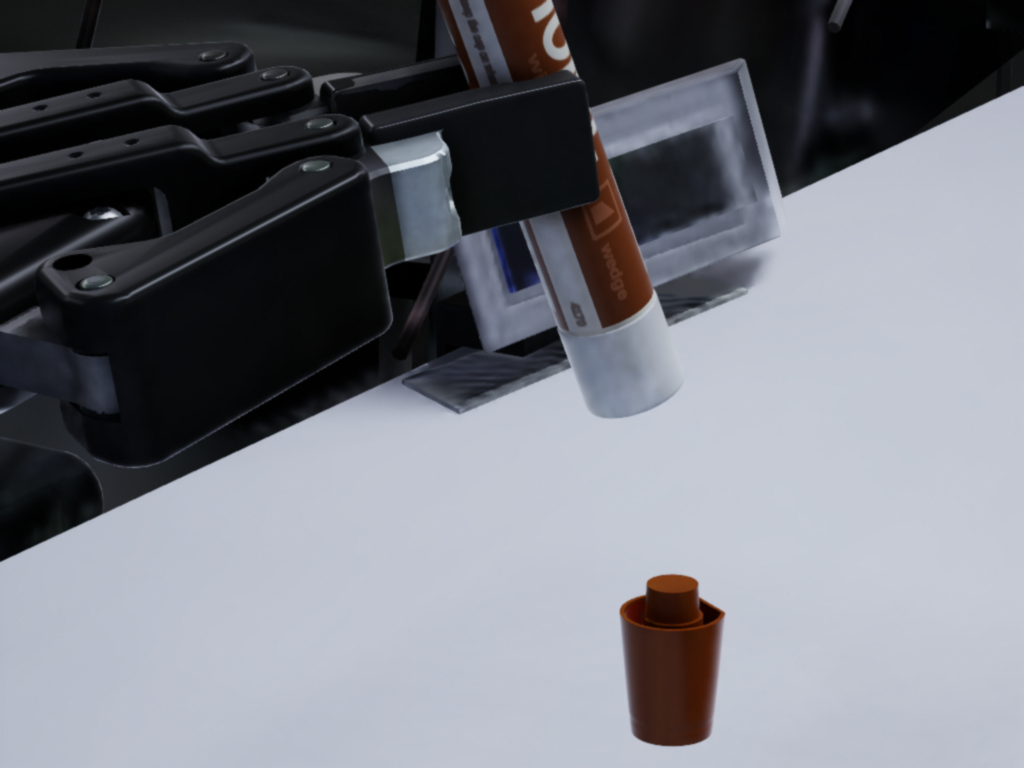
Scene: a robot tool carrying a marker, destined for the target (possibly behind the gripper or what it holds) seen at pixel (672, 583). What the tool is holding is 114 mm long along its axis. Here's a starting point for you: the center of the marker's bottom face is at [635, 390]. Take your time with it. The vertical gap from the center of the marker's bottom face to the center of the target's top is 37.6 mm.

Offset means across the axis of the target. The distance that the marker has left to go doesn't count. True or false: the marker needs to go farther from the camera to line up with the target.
True
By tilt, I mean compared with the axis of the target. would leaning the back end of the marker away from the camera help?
yes
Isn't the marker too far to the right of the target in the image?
No
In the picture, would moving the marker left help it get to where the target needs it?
No
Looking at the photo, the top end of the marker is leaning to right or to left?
left
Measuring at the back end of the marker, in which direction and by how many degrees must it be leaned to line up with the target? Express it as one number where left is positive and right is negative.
-17.6°
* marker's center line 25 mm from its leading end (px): [590, 266]
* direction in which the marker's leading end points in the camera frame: [0.32, 0.84, 0.44]
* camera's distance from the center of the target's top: 63.5 cm
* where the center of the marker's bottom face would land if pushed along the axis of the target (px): [634, 596]
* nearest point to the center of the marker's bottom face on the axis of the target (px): [673, 379]
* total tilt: 20.7°
